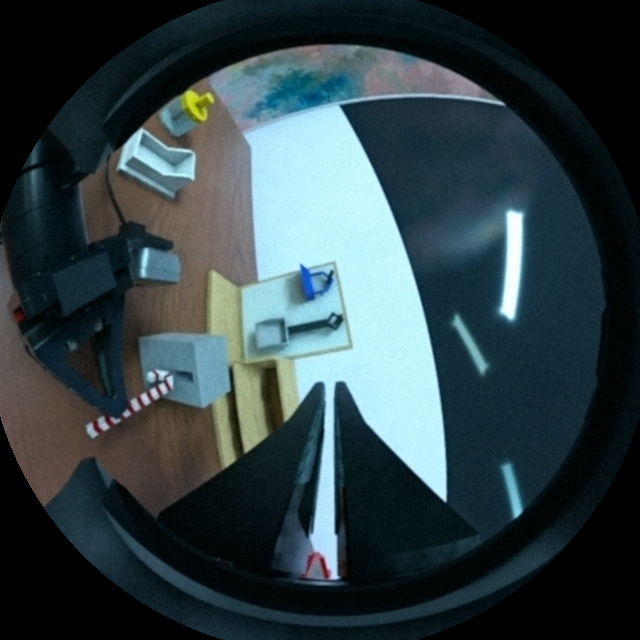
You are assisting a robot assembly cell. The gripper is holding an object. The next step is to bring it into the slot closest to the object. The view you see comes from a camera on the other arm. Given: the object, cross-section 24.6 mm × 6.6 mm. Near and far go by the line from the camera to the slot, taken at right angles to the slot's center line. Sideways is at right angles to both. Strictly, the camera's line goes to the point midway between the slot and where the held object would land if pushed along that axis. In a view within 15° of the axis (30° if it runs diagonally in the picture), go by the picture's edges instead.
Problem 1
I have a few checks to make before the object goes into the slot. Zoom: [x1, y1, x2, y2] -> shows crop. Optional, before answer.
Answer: [120, 350, 220, 450]
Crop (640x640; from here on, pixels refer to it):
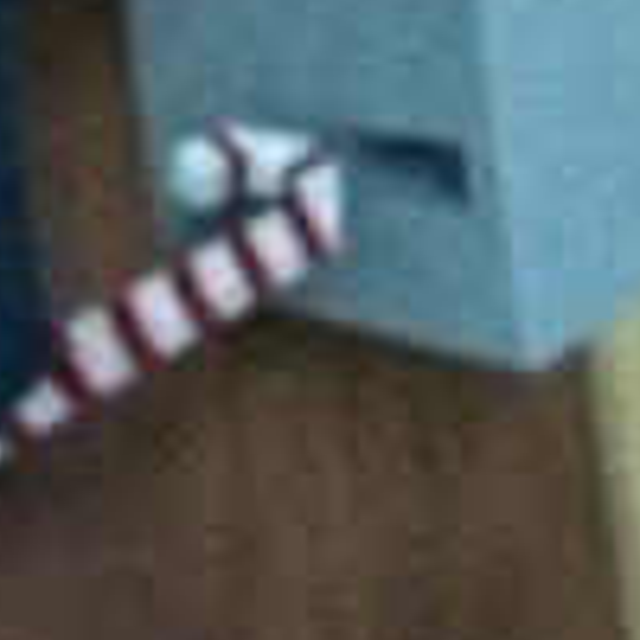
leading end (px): [317, 168]
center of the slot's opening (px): [397, 166]
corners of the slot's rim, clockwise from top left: [327, 121], [464, 145], [472, 213], [336, 186]
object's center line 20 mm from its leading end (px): [222, 218]
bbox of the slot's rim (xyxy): [327, 121, 472, 213]
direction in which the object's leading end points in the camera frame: [0.16, -0.16, 0.97]
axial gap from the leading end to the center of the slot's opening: 3.1 mm
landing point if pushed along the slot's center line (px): [331, 163]

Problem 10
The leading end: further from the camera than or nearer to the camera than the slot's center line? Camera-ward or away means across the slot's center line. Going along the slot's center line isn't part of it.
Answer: further

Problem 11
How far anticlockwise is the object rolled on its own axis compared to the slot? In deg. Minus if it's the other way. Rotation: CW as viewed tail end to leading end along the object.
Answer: -25

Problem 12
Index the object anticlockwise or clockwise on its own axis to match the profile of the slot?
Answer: anticlockwise

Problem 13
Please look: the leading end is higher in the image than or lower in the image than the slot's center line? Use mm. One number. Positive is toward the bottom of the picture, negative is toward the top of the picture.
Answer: -3.7

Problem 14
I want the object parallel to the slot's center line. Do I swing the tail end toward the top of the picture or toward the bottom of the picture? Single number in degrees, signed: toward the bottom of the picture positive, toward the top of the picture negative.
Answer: -5

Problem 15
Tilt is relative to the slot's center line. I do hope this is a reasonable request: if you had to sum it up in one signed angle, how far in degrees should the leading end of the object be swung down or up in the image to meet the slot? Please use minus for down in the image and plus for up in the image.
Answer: -5°
